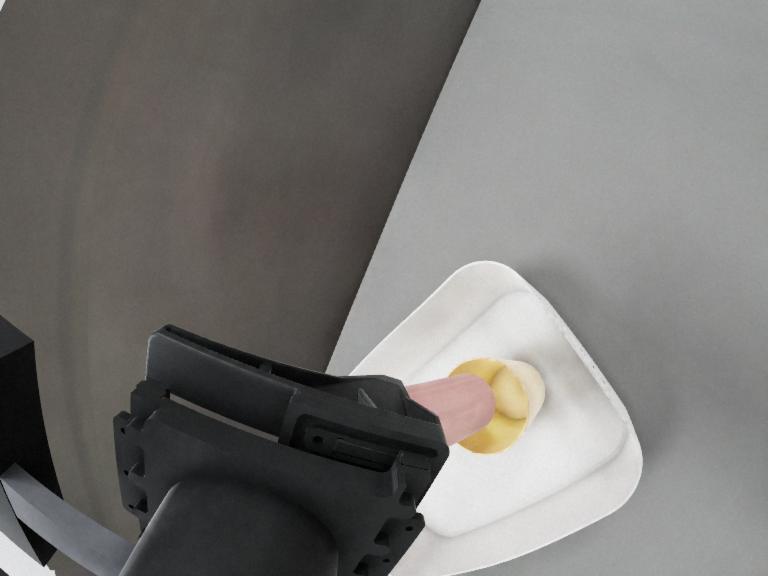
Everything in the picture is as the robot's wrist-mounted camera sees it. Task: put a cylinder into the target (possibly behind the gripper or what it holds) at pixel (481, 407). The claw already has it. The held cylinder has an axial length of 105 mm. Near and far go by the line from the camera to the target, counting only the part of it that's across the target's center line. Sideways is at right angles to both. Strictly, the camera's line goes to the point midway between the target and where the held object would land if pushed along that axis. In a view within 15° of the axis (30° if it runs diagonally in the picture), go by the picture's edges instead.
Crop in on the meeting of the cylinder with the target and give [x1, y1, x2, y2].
[370, 280, 590, 500]
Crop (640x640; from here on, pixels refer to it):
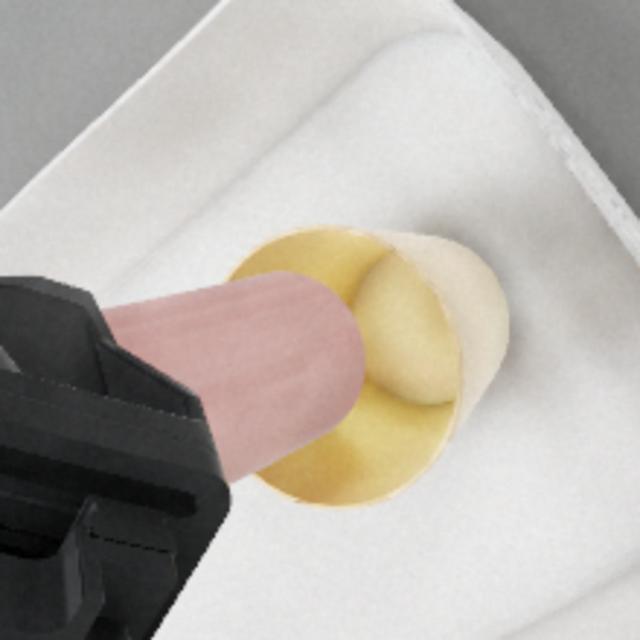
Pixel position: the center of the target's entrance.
[322, 371]
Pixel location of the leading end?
[286, 357]
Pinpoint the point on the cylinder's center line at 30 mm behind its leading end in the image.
[224, 380]
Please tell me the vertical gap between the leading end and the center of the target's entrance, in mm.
10.6 mm
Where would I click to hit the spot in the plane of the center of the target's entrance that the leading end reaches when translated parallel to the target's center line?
[305, 350]
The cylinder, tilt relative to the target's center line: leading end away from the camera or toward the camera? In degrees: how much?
Away, 1 deg
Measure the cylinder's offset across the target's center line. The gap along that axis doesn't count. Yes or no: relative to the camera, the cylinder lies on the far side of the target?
Yes
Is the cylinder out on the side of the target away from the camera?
Yes
